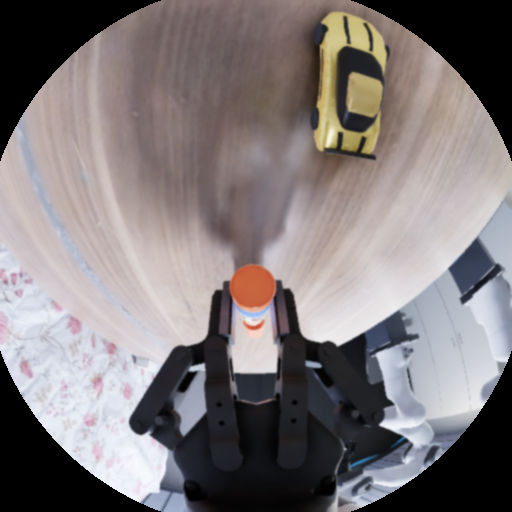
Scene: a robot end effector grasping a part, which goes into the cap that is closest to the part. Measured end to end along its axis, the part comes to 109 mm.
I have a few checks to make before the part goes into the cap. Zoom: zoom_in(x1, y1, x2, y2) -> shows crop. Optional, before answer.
zoom_in(200, 260, 300, 360)
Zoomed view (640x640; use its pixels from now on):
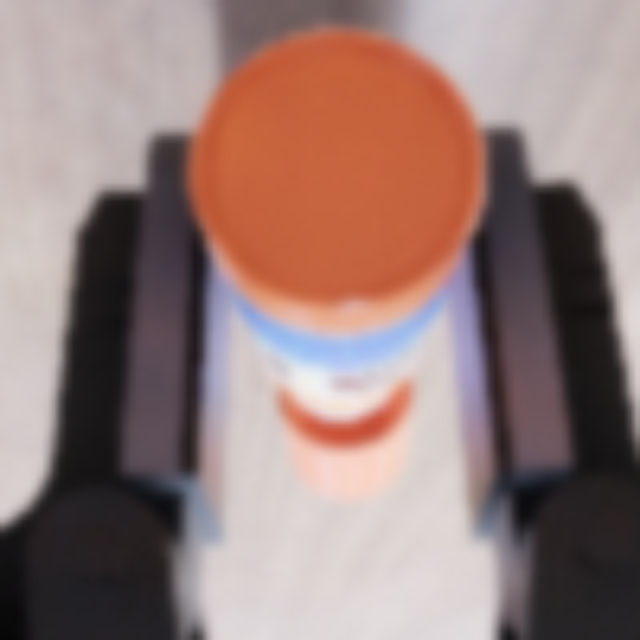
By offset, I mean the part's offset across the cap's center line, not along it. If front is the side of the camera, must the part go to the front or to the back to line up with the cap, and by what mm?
To the back, 3.9 mm.
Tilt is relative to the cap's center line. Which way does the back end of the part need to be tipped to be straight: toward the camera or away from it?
The back end needs to be tipped away from the camera.
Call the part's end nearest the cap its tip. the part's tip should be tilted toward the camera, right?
yes
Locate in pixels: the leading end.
(339, 358)
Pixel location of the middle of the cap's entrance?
(344, 386)
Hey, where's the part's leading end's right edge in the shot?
(401, 354)
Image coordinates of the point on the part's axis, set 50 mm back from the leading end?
(339, 302)
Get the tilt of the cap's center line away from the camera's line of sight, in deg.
21°
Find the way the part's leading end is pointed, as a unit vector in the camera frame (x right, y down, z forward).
[-0.01, 0.45, 0.90]
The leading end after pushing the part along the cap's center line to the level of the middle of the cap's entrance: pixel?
(343, 406)
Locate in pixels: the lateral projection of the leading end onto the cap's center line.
(341, 337)
